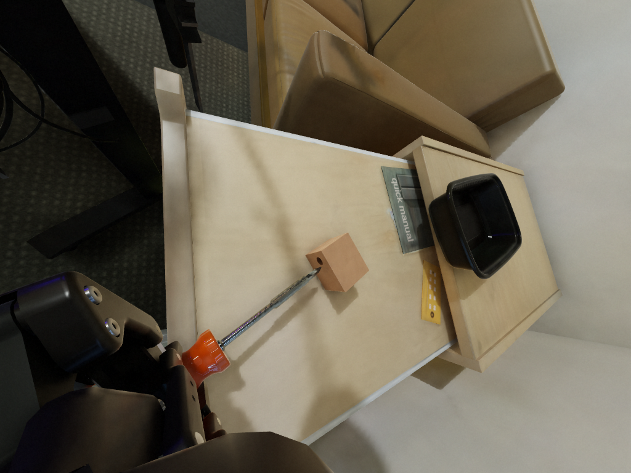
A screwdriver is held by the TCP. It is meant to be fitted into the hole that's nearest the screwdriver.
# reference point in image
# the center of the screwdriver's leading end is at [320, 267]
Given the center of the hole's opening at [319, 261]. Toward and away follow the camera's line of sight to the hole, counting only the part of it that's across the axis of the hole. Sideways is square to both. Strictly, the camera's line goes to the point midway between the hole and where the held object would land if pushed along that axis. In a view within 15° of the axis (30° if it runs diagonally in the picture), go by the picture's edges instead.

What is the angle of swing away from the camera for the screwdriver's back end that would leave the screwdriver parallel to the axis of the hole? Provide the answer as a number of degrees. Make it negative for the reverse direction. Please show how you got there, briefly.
If it were straight, the screwdriver would be seen about 65° from end-on
It's seen about 58° from end-on
Its back end leans 65 - 58 = 7° closer to the camera, so its leading end points farther from the camera
Answer: 7

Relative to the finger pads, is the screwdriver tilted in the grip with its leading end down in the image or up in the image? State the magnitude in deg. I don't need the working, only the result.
up, 1°

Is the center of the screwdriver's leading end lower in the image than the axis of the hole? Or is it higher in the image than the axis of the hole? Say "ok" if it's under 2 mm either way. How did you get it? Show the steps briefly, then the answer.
Leading end at [320, 267], hole at [319, 261]
Gap along the axis ≈ 4.4 mm
Pushed straight in, it lands at [323, 265]
Its miss has a component of 5.8 px down in the image
Scale that way ≈ 0.94 px/mm
Offset = 5.8 / 0.94 = 6.2 mm
Answer: lower

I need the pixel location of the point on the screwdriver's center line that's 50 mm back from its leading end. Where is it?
[283, 296]

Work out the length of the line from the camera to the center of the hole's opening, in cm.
19.9 cm

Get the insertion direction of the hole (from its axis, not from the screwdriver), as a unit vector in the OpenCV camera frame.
[0.74, -0.46, 0.49]

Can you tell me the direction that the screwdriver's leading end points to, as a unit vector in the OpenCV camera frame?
[0.69, -0.43, 0.58]

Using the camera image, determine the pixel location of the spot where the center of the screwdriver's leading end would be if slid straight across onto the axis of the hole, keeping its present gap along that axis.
[316, 263]

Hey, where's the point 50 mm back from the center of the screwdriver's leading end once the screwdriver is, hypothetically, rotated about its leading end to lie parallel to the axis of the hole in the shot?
[281, 297]
